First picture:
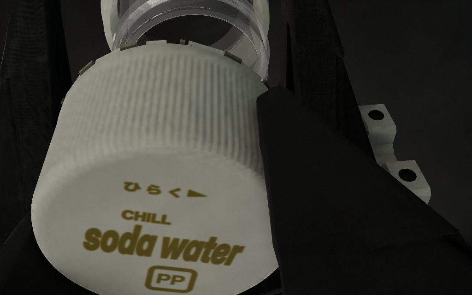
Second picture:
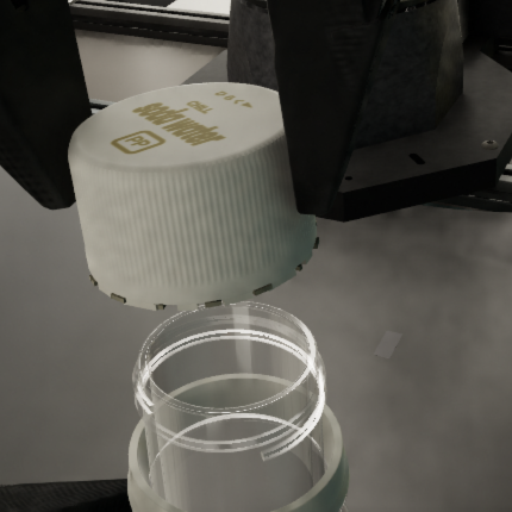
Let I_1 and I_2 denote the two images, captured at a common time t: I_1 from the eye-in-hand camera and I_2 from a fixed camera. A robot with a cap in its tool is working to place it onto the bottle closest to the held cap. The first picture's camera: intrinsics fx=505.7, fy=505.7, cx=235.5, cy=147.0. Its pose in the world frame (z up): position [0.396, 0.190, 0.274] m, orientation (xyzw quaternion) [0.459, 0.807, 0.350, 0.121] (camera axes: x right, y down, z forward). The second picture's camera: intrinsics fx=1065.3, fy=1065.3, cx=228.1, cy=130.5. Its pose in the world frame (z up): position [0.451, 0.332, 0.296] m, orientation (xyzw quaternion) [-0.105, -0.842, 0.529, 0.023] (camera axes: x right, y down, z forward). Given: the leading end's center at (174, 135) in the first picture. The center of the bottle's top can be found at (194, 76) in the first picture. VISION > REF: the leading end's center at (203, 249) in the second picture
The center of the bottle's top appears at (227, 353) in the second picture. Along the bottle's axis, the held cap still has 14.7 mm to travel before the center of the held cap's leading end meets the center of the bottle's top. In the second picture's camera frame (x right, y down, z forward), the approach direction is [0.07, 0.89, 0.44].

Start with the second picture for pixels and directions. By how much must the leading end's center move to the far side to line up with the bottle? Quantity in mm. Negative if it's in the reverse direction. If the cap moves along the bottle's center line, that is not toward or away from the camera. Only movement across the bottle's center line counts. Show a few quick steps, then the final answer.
The second picture: leading end at (203, 249), bottle at (227, 353)
The first picture: leading end at (174, 135), bottle at (194, 76)
Let g be the gap along the axis, d the offset away from the second picture's camera, and s the offset to the right in the second picture
s ≈ -1.9 mm
In the second picture it looks 13.6 mm out along the axis: 0.79 g + 0.61 d = 13.6
In the first picture it looks 7.7 mm out along the axis: 0.57 g - 0.57 d - 0.59 s = 7.7
Solving: g = 14.7 mm, d = 3.2 mm
Answer: -3.2
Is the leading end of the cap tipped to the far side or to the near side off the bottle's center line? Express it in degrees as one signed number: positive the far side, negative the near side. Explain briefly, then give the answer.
If it were straight, the cap would be seen about 58° from end-on
It's seen about 62° from end-on
Its tail end leans 62 - 58 = 4° to the far side, so its leading end points to the near side
Answer: -4
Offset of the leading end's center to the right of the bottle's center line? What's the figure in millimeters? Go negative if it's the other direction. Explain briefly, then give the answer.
Leading end at (203, 249), bottle at (227, 353)
Gap along the axis ≈ 14.7 mm
Pushed straight on, it lands at (212, 339)
Its miss has a component of 13.8 px left
Scale that way ≈ 7.33 px/mm
Offset = 13.8 / 7.33 = 1.9 mm
Answer: -1.9
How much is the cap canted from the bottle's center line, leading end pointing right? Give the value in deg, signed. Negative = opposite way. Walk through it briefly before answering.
Leading end at (203, 249)
10 mm back along its center line: (192, 180)
If it were straight, that would be at (196, 182)
The difference has a component of 4.0 px left
At about 7.82 px/mm, that's 4.0 / 7.82 = 0.5 mm
Its tail end leans asin(0.5 / 10) = 3° that way, so its leading end points right
Answer: 3
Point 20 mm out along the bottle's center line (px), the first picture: (204, 163)
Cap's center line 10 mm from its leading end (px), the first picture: (170, 187)
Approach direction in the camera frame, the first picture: [-0.13, -0.68, 0.73]
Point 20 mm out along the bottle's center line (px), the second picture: (215, 226)
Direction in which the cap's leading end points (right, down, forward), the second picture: [0.13, 0.92, 0.37]
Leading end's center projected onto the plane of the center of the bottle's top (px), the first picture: (170, 74)
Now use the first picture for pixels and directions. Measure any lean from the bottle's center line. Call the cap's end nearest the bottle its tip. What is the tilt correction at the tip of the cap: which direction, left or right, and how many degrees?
Left, 5°
